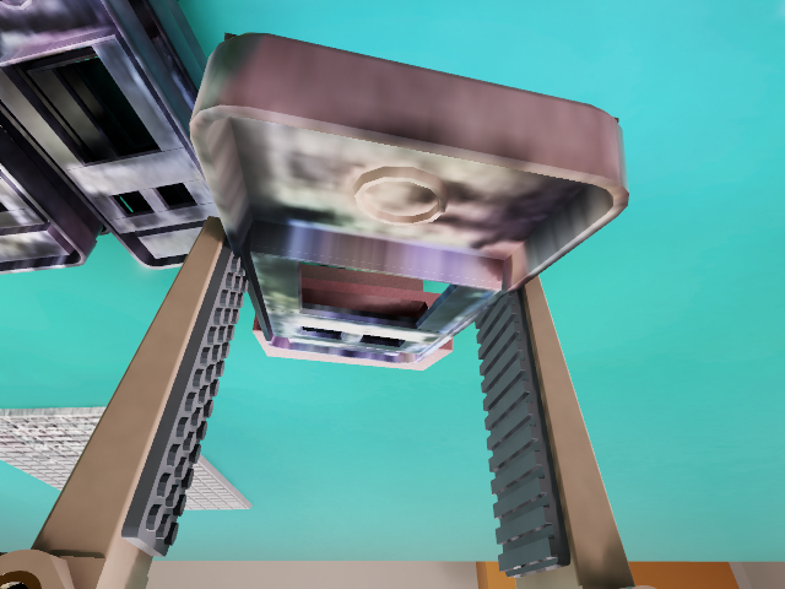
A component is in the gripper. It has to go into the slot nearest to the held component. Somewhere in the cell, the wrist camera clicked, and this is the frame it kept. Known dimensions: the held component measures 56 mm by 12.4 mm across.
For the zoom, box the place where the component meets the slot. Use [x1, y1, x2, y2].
[130, 60, 540, 470]
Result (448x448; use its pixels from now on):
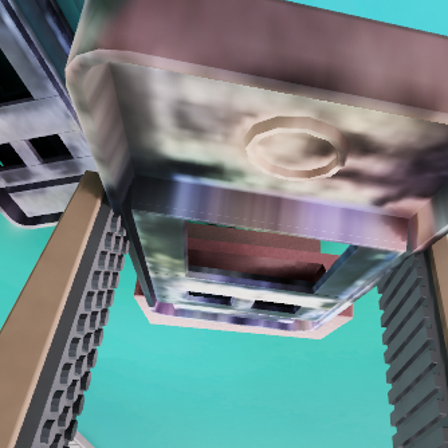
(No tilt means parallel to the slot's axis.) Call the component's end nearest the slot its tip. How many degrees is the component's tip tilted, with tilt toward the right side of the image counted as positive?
-2°
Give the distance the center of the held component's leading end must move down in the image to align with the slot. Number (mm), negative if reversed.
-13.7
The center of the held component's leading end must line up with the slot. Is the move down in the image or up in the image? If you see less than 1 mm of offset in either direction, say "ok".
Up
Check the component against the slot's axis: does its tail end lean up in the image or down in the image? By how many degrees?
1° up
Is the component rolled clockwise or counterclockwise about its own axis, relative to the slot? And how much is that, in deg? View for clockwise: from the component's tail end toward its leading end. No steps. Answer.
1° clockwise
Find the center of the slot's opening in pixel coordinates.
[249, 273]
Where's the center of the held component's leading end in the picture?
[235, 307]
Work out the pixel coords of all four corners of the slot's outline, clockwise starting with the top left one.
[174, 247], [326, 264], [324, 298], [168, 282]
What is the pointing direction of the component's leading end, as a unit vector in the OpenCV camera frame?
[-0.18, 0.31, 0.93]
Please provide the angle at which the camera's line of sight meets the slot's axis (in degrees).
16
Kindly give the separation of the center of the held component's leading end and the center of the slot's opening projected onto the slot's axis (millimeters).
2.4
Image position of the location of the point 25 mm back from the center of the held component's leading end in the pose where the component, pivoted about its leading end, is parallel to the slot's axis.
[239, 291]
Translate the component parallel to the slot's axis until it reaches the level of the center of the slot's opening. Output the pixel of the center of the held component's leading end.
[234, 309]
